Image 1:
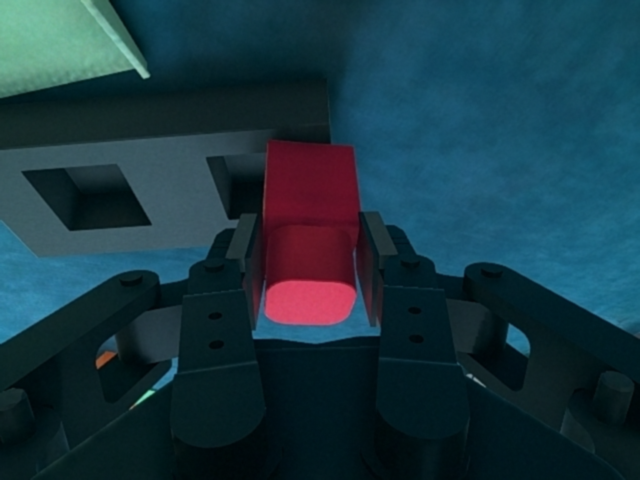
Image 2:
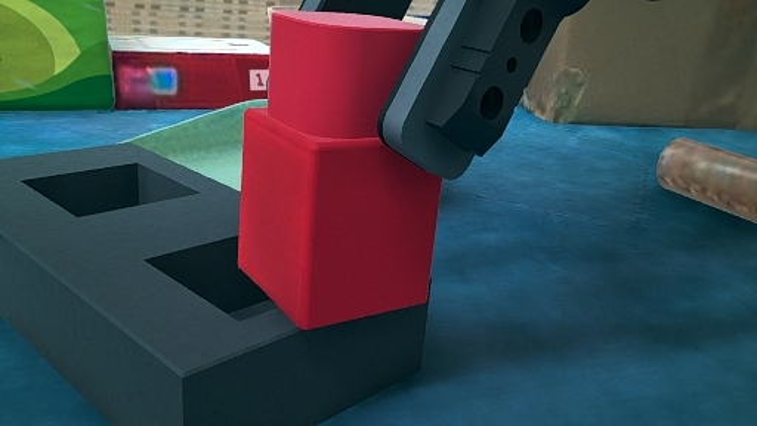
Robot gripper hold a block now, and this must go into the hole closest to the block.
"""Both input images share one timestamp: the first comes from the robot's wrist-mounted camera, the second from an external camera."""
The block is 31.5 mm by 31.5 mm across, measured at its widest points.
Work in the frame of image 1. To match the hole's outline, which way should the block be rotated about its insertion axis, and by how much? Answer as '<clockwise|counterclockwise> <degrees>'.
counterclockwise 12.6

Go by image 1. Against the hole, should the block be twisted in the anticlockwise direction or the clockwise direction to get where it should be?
anticlockwise

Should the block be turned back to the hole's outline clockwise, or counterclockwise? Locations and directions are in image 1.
counterclockwise

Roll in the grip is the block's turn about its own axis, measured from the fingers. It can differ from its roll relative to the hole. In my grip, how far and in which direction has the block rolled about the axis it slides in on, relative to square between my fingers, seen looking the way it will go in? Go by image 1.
7.5° clockwise

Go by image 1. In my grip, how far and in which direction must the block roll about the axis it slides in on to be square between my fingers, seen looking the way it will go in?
7.5° counterclockwise

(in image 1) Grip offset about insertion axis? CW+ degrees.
+7.5°

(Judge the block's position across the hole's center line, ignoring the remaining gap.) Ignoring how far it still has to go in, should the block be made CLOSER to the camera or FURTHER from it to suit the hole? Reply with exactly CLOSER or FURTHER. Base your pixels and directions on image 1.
FURTHER

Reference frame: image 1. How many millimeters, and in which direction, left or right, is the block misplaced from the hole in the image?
16.6 mm, right

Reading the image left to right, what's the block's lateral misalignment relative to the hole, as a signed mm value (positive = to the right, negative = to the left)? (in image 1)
+16.6 mm

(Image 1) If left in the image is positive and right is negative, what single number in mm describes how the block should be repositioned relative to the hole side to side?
+16.6 mm
